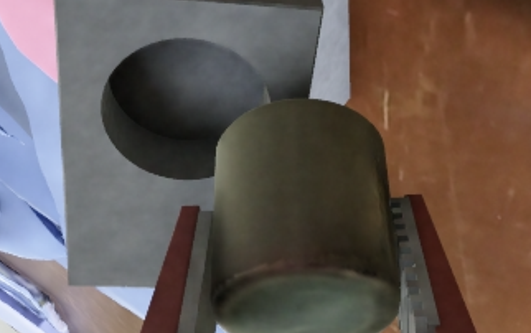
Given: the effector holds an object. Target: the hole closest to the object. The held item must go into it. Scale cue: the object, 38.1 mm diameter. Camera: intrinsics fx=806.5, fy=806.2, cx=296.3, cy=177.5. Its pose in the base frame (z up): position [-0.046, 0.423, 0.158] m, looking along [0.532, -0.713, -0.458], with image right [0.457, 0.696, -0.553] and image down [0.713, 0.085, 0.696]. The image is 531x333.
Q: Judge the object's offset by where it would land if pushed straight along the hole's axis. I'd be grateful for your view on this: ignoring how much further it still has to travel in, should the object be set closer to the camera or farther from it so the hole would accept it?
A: closer
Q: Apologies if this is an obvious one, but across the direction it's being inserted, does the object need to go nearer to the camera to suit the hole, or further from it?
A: nearer
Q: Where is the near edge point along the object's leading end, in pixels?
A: (299,94)
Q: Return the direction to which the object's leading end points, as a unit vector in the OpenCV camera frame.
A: [-0.03, -0.79, 0.61]
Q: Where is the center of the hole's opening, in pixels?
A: (186,113)
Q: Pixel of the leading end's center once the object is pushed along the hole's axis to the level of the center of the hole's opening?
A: (296,128)
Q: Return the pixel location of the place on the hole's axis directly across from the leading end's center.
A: (186,137)
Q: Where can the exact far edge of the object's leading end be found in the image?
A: (300,201)
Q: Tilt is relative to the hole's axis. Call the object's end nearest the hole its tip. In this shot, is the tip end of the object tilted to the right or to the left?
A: It's tilted to the right.
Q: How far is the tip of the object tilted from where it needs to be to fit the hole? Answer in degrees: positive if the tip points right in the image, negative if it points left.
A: +4°
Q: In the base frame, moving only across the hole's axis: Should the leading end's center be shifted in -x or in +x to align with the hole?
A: -x
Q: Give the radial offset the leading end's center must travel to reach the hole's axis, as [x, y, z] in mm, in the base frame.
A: [-16.7, -14.0, 14.2]
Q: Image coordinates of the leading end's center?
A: (300,152)
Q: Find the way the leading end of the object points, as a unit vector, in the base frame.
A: [-0.26, -0.52, -0.82]
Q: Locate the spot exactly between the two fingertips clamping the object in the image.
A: (303,239)
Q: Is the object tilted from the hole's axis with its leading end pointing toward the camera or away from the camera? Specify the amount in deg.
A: toward, 15°
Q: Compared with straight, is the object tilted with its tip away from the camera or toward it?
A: It's tilted with its tip toward the camera.
